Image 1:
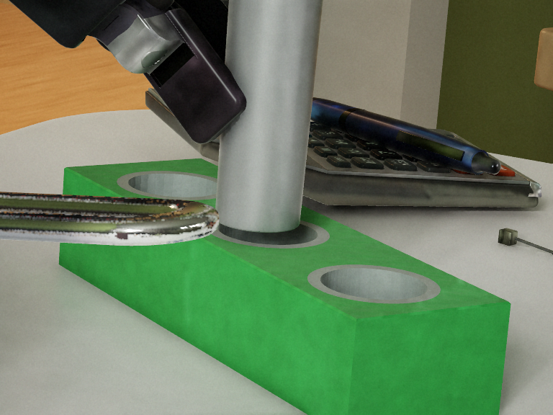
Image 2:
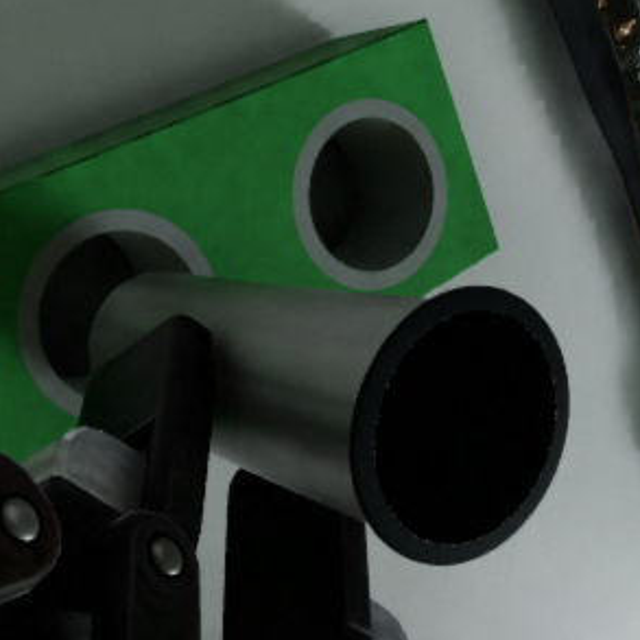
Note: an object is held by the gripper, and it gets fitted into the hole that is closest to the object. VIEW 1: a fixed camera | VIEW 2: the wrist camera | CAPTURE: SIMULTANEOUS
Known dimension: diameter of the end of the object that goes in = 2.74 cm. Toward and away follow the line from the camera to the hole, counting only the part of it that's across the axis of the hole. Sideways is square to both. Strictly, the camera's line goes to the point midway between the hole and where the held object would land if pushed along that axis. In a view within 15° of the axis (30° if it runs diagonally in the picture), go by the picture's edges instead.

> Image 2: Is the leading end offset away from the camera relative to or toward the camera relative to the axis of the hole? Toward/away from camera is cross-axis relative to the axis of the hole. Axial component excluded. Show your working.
Image 2: leading end at (157,345), hole at (122,318)
Image 1: leading end at (257,221), hole at (267,231)
Let g be the gap along the axis, d the offset away from image 2's camera, and s the offset downward in image 2
s ≈ 2.8 mm
In image 2 it looks 7.2 mm out along the axis: 0.41 g + 0.91 d - 0.02 s = 7.2
In image 1 it looks 2.7 mm out along the axis: 0.97 g - 0.26 d + 0.03 s = 2.7
Solving: g = 4.3 mm, d = 6.0 mm
So: away

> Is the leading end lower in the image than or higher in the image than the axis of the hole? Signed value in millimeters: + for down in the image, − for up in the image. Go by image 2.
2.8

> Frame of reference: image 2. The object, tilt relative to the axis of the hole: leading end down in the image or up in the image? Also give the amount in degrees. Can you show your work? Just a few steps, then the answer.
Leading end at (157,345)
50 mm back along its center line: (315,389)
If it were straight, that would be at (313,391)
The difference has a component of 1.8 px up in the image
At about 7.22 px/mm, that's 1.8 / 7.22 = 0.2 mm
Its back end leans asin(0.2 / 50) = 0° that way
So: 0°

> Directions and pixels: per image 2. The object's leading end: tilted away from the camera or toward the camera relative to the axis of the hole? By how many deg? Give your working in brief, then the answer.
Leading end at (157,345)
50 mm back along its center line: (315,389)
If it were straight, that would be at (313,391)
The difference has a component of 1.0 px away from the camera
At about 6.01 px/mm, that's 1.0 / 6.01 = 0.2 mm
Its back end leans asin(0.2 / 50) = 0° that way
So: 0°
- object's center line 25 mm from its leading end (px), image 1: (263,144)
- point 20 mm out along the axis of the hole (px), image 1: (272,169)
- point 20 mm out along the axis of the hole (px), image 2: (171,332)
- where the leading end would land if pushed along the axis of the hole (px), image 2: (147,341)
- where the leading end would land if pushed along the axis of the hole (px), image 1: (256,234)
